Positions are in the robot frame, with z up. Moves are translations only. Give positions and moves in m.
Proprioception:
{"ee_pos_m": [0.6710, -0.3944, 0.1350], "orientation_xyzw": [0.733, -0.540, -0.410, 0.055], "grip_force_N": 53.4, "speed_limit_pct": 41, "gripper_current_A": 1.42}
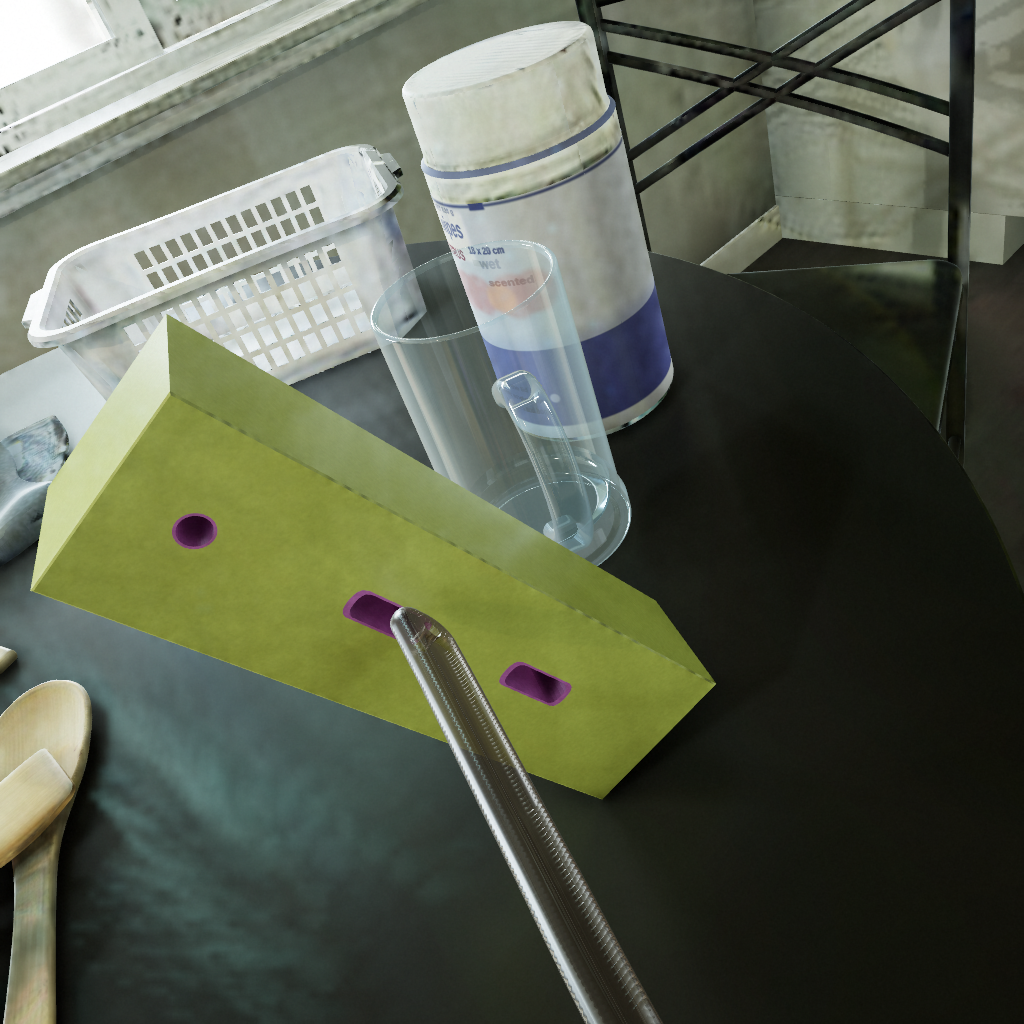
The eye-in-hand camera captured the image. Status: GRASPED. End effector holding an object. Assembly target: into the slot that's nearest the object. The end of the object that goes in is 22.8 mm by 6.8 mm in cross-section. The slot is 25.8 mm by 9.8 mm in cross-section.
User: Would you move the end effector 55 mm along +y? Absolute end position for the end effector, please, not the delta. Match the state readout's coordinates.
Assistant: [0.6710, -0.3394, 0.1350]
